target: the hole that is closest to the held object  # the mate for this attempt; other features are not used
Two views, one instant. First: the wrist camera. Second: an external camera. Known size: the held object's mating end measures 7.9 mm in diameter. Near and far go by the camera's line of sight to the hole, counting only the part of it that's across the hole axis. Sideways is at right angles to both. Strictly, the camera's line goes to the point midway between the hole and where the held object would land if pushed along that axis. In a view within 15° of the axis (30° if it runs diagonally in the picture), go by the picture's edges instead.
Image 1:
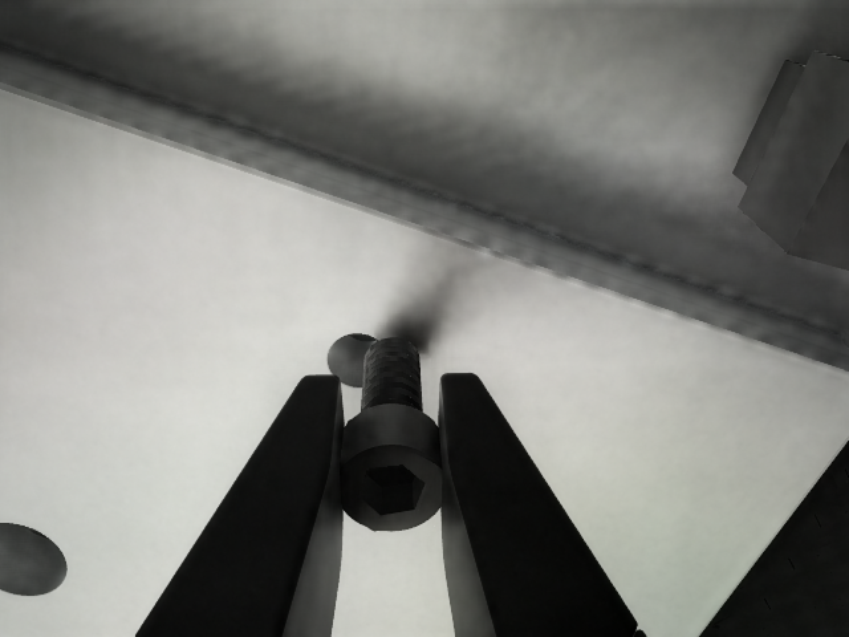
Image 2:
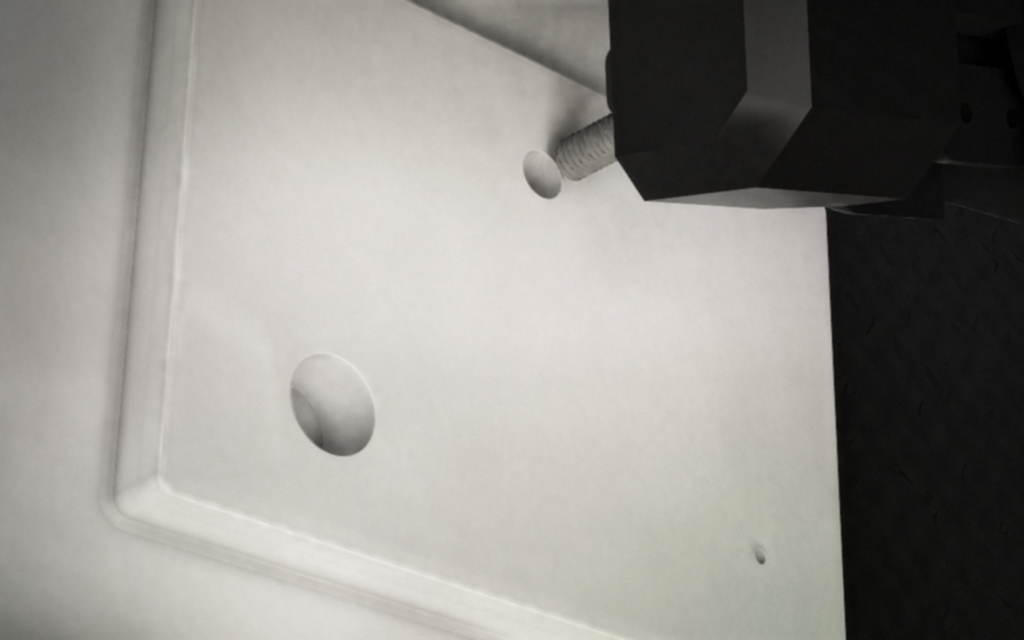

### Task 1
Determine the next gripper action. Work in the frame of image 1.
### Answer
Tilt the held object's rear end 3° left, pivoting on its leading end. Move the held object 4.7 mm left and 2.6 mm away from the camera. Then slide it straight in.
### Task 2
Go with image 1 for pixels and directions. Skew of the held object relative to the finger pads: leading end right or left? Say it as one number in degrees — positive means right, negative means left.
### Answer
0
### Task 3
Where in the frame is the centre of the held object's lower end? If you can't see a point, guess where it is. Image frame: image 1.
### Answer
(392, 359)
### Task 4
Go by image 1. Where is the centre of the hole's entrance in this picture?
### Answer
(358, 361)
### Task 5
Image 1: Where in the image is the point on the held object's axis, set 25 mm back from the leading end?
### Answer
(391, 471)
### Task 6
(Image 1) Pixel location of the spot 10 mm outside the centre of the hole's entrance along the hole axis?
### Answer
(351, 399)
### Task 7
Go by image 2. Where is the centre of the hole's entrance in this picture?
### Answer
(542, 174)
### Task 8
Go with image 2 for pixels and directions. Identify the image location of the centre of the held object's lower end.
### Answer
(569, 160)
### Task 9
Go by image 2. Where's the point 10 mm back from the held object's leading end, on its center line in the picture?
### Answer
(610, 139)
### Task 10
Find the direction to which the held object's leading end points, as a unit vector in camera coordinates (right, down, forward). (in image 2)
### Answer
[-0.70, 0.33, 0.64]
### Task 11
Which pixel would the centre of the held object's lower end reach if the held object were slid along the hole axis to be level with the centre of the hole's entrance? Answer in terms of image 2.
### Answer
(560, 165)
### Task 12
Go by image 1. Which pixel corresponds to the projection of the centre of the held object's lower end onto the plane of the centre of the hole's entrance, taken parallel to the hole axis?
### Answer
(392, 351)
